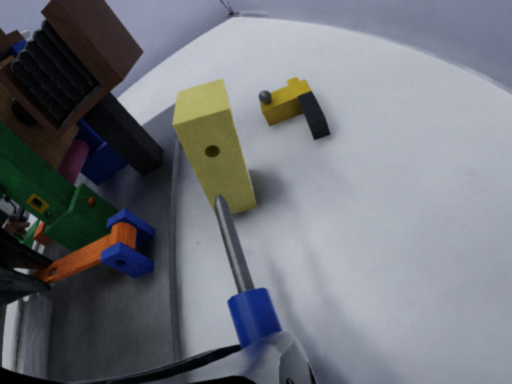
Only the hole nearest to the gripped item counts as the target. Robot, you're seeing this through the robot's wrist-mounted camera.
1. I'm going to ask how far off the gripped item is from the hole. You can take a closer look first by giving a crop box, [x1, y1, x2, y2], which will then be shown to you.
[130, 130, 310, 310]
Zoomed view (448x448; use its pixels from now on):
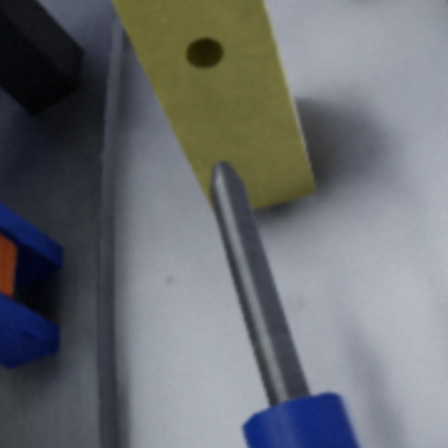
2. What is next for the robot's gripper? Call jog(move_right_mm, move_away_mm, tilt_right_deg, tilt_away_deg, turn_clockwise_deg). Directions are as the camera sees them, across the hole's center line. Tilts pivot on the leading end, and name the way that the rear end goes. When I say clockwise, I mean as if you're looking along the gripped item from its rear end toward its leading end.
jog(-0.8, -6.0, -7, -7, 0)
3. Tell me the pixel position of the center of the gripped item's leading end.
[220, 165]
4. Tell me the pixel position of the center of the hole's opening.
[204, 53]
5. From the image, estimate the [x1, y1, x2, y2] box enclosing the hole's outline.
[185, 38, 223, 68]
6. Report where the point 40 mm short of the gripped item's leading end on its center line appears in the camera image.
[287, 389]
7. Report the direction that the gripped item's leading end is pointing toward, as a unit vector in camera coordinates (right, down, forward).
[-0.30, -0.78, 0.55]
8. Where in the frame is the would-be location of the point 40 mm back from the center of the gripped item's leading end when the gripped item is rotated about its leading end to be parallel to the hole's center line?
[250, 386]
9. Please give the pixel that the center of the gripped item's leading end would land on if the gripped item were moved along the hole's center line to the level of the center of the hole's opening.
[211, 77]
